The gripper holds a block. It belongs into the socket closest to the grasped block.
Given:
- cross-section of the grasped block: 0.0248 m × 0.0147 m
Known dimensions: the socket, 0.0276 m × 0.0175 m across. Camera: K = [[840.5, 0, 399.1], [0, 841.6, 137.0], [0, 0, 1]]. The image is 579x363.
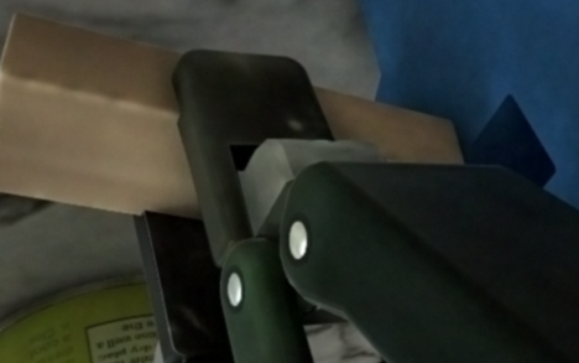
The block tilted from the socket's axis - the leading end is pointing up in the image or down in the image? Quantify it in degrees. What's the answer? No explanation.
Down, 12°
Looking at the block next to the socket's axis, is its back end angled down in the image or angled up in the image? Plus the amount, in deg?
Up, 12°
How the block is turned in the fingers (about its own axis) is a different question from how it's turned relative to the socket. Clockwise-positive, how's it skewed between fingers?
-2°
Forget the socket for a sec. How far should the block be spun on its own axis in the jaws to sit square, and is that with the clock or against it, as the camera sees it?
2 degrees with the clock
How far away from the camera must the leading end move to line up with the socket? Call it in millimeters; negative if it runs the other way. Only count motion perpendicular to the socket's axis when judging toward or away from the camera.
-15
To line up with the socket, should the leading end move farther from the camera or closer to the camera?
Closer
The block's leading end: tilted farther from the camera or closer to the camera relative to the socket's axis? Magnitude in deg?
Closer, 8°
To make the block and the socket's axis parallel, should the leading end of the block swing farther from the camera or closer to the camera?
Farther
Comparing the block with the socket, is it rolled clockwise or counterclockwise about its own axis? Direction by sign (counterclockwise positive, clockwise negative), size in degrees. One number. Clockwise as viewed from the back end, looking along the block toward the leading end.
2
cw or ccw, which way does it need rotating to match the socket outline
cw
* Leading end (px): (430, 191)
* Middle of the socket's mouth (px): (492, 182)
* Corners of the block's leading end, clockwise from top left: (453, 118), (470, 176), (408, 262), (396, 204)
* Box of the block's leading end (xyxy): [396, 118, 470, 262]
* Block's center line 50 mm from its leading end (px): (163, 136)
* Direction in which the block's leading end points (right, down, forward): [0.89, 0.21, 0.40]
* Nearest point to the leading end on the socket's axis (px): (479, 182)
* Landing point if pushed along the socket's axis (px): (442, 191)
